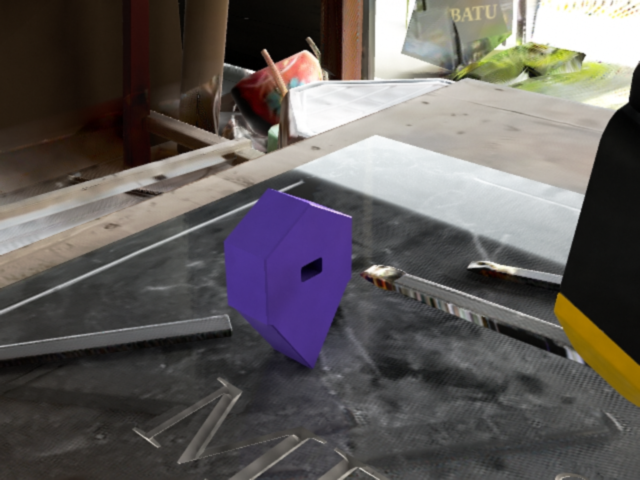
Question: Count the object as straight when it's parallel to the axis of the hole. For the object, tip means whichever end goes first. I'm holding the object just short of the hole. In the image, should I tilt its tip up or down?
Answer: Up
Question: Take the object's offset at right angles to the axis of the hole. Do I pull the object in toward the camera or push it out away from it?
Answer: Pull it in toward the camera, 2 mm.
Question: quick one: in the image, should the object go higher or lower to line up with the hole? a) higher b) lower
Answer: b
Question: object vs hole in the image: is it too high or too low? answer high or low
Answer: high
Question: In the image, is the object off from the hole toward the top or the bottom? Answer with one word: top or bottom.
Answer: top
